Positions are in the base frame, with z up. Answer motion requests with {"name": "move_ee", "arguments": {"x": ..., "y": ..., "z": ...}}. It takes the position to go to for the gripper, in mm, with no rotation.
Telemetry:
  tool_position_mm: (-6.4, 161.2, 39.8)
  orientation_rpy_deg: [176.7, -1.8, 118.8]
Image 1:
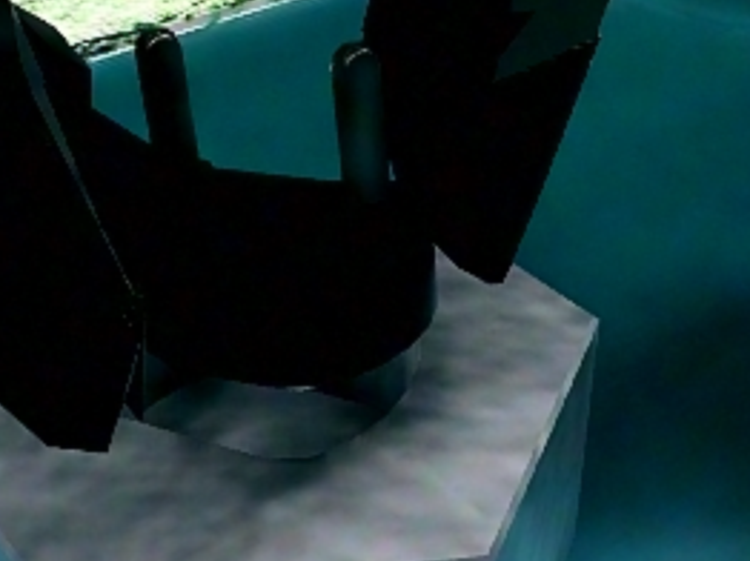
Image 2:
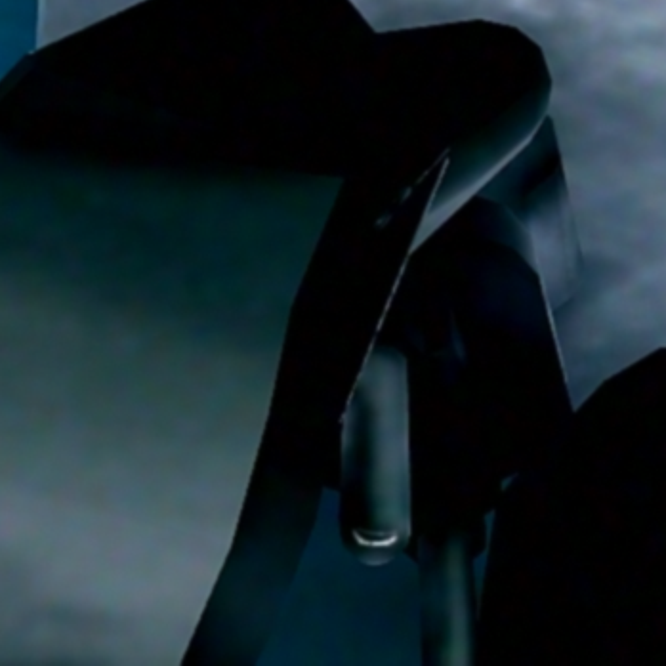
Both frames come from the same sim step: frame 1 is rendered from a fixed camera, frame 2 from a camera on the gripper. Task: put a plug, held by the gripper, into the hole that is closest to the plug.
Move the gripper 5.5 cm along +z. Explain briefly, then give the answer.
Now at (-6.4, 161.2, 39.8)
Move by (0.0, 0.0, 55.0)
x: -6.4 + 0.0 = -6.4
y: 161.2 + 0.0 = 161.2
z: 39.8 + 55.0 = 94.8
=> {"name": "move_ee", "arguments": {"x": -6.4, "y": 161.2, "z": 94.8}}
